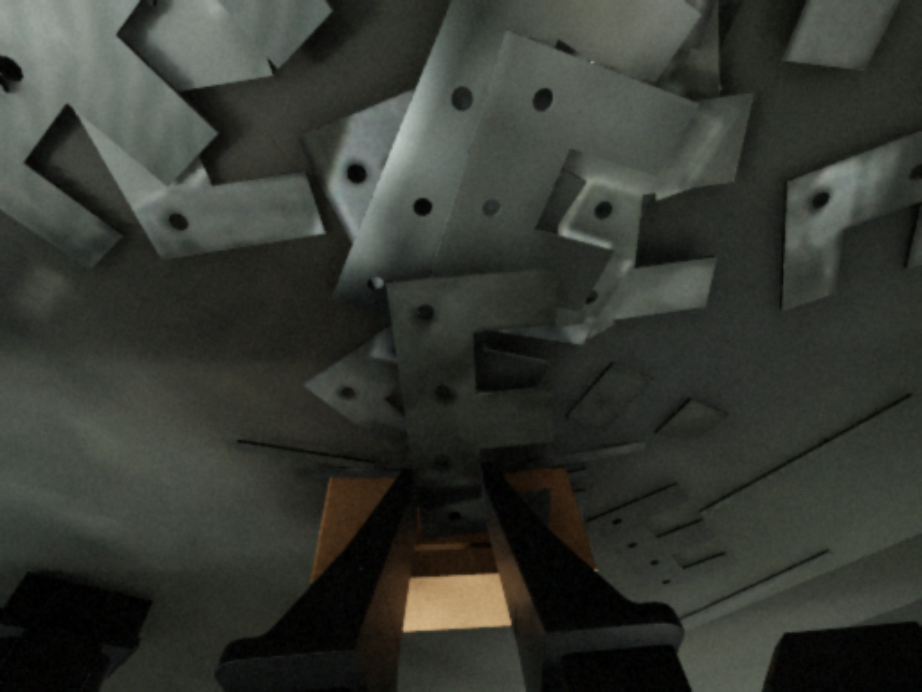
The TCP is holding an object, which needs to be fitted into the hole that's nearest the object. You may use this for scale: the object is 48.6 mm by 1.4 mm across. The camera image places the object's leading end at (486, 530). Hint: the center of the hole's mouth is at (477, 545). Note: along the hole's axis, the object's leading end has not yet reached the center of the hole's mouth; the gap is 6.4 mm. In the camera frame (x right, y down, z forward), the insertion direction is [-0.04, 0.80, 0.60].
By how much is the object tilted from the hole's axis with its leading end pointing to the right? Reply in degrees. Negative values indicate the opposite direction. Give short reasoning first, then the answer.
Leading end at (486, 530)
50 mm back along its center line: (480, 424)
If it were straight, that would be at (498, 442)
The difference has a component of 19.9 px to the left
At about 3.08 px/mm, that's 19.9 / 3.08 = 6.5 mm
Its back end leans asin(6.5 / 50) = 7° that way, so its leading end points to the right
Final answer: +7

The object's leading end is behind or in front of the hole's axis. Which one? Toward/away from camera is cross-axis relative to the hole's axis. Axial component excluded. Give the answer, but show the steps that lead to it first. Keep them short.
Leading end at (486, 530), hole at (477, 545)
Gap along the axis ≈ 6.4 mm
Pushed straight in, it lands at (485, 540)
Its miss has a component of 6.3 px away from the viewer
Scale that way ≈ 2.4 px/mm
Offset = 6.3 / 2.4 = 2.6 mm
Final answer: behind

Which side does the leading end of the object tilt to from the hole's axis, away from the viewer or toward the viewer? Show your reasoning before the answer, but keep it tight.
If it were straight, the object would be seen about 32° from end-on
It's seen about 41° from end-on
Its back end leans 41 - 32 = 9° away from the viewer, so its leading end points toward the viewer
Final answer: toward
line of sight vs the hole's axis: 30°
